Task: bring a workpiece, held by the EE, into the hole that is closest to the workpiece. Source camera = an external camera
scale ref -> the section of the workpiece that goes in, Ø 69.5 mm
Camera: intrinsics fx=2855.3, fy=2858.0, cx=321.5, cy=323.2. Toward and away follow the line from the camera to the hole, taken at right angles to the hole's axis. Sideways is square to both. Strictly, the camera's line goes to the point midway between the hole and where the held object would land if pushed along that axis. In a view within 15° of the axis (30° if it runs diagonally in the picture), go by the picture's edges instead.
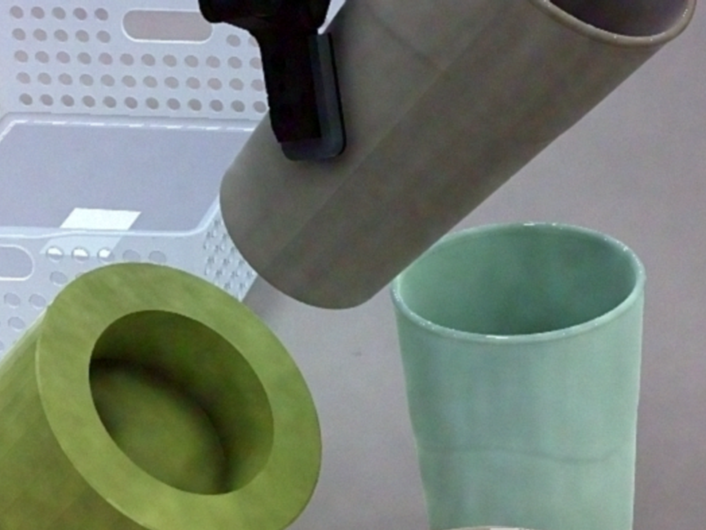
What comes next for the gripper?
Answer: Tilt the workpiece's rear end 2 degrees nearer to the camera, pivoting on its leading end. Move the workpiece 12.0 mm to the right and 3.7 mm nearer to the camera. Then slide it straight in.

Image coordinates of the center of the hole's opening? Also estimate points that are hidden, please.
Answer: x=183, y=401

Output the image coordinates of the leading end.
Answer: x=301, y=230

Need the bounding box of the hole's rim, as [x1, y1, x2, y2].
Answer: [88, 310, 274, 495]

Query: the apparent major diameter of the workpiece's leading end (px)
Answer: 193 px

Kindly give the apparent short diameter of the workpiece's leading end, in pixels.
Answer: 124 px

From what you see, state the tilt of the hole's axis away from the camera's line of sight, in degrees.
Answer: 44 degrees

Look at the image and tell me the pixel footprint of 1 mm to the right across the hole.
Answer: 2.8

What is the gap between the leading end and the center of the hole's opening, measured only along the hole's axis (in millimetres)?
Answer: 94.7 mm

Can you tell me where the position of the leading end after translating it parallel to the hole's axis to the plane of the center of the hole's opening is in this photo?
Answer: x=164, y=372

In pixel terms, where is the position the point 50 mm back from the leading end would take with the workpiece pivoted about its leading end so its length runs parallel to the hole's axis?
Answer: x=381, y=148

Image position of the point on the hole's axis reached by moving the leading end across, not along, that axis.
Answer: x=322, y=261

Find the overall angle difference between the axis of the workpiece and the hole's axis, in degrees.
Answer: 3 degrees
